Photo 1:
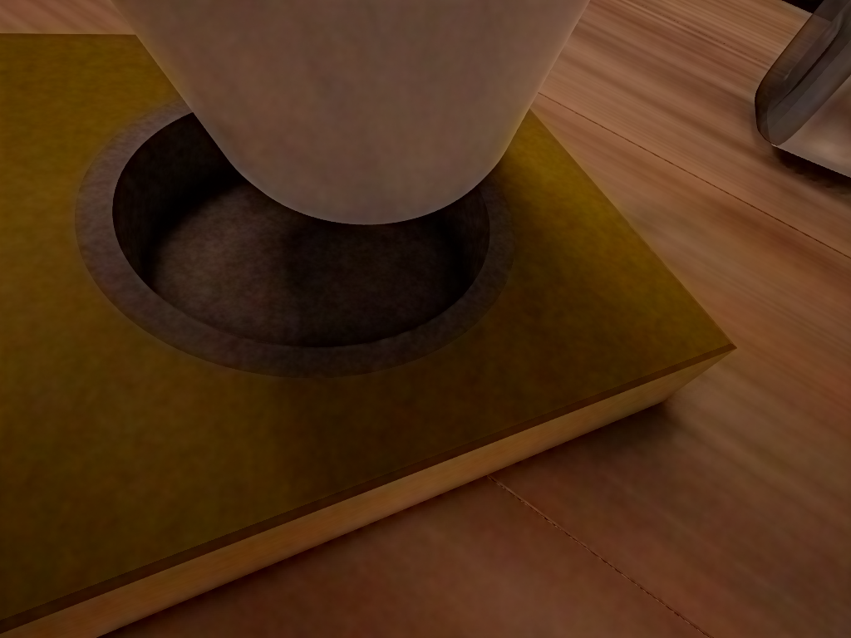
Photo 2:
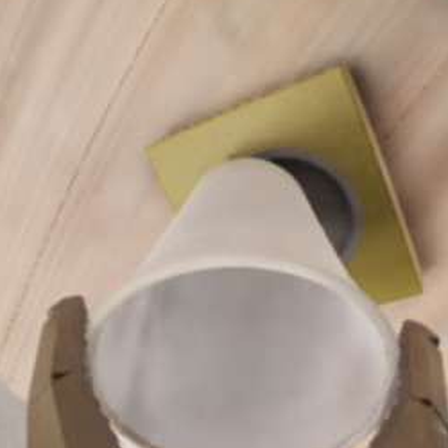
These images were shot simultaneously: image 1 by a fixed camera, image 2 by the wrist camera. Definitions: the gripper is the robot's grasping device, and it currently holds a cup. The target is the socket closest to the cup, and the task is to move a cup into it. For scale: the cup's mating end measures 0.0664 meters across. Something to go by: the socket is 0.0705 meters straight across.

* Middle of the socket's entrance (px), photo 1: x=318, y=195
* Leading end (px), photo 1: x=367, y=99
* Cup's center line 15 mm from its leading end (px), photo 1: x=363, y=33
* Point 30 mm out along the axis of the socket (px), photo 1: x=322, y=35
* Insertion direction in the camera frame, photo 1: [-0.20, 0.57, 0.80]
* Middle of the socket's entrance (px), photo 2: x=288, y=220
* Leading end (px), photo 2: x=248, y=210
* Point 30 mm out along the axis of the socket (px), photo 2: x=276, y=241
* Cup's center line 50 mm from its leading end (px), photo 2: x=246, y=262
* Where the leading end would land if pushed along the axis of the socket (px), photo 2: x=253, y=204
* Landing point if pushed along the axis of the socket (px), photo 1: x=362, y=142
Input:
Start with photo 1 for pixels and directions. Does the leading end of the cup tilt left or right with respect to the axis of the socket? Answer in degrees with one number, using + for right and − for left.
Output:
8.2
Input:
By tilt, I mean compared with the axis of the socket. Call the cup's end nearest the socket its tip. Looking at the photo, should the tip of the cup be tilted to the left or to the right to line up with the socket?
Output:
To the left.
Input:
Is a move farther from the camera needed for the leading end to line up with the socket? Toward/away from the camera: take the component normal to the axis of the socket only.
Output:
No
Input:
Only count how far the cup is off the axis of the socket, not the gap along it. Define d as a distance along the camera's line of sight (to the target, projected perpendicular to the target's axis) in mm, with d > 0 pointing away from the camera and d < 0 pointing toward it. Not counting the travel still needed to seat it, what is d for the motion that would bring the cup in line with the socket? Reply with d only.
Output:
-20
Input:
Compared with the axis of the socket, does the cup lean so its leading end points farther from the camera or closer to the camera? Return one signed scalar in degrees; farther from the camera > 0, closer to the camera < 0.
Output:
15.0
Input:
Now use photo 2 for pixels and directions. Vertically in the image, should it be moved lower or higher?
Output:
Lower
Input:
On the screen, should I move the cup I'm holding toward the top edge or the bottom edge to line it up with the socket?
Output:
bottom
